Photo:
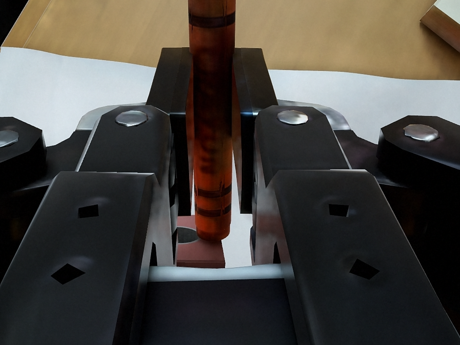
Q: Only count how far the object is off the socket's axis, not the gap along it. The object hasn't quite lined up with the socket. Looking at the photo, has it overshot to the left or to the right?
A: It has overshot to the right.

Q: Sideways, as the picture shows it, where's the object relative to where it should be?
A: Too far right

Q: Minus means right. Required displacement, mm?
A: 10 mm

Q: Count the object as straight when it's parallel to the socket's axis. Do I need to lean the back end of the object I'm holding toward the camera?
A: No.

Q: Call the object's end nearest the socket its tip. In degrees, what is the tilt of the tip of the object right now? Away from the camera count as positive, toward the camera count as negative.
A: +17°

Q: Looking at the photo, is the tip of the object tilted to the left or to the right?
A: To the right.

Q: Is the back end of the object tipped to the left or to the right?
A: left
